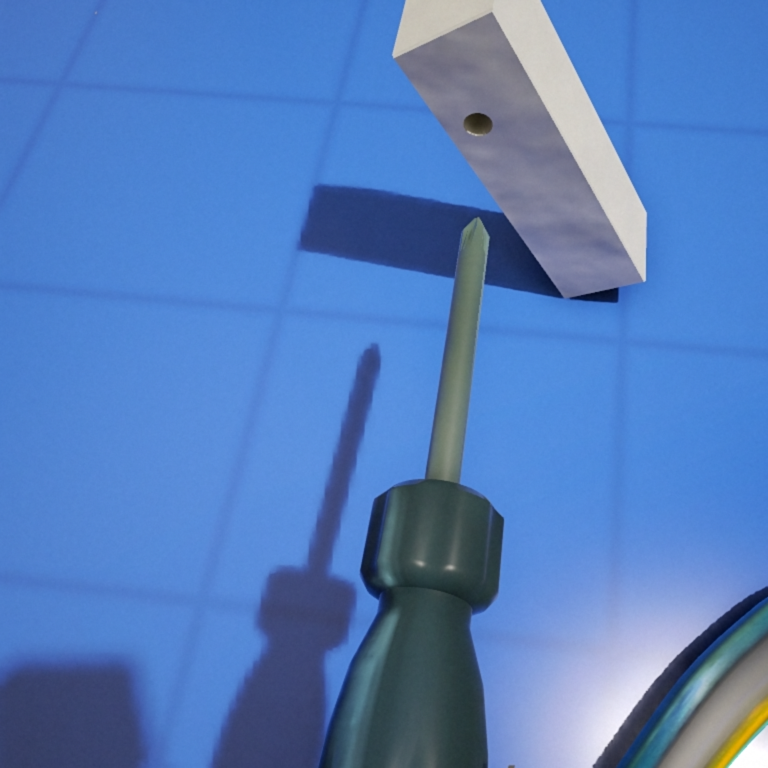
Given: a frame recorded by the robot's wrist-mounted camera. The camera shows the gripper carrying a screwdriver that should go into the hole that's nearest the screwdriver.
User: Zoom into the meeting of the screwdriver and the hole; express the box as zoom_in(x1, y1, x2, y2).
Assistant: zoom_in(320, 70, 610, 360)
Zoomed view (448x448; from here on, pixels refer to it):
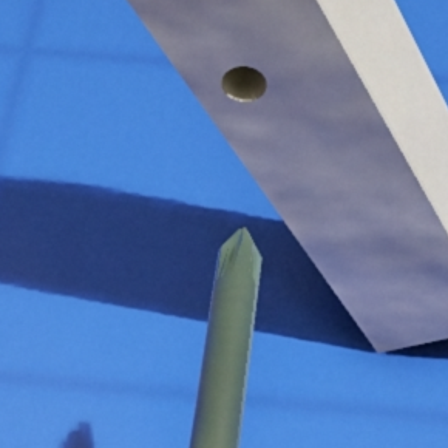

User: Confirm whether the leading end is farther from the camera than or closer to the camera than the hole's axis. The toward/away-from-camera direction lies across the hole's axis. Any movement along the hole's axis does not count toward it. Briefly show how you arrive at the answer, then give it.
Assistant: Leading end at [243, 230], hole at [244, 84]
Gap along the axis ≈ 28.0 mm
Pushed straight in, it lands at [264, 90]
Its miss has a component of 3.2 px farther from the camera
Scale that way ≈ 5.1 px/mm
Offset = 3.2 / 5.1 = 0.6 mm
Final answer: farther

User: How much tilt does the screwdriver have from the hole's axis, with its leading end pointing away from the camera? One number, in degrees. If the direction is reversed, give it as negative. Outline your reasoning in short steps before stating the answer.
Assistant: Leading end at [243, 230]
30 mm back along its center line: [221, 394]
If it were straight, that would be at [217, 408]
The difference has a component of 13.5 px closer to the camera
At about 4.17 px/mm, that's 13.5 / 4.17 = 3.2 mm
Its back end leans asin(3.2 / 30) = 6° that way, so its leading end points farther from the camera
Final answer: 6

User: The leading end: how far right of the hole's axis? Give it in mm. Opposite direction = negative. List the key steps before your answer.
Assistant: Leading end at [243, 230], hole at [244, 84]
Gap along the axis ≈ 28.0 mm
Pushed straight in, it lands at [264, 90]
Its miss has a component of 20.7 px right
Scale that way ≈ 6.55 px/mm
Offset = 20.7 / 6.55 = 3.2 mm
Final answer: 3.2
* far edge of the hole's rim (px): [241, 101]
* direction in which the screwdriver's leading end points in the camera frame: [0.16, -0.82, 0.55]
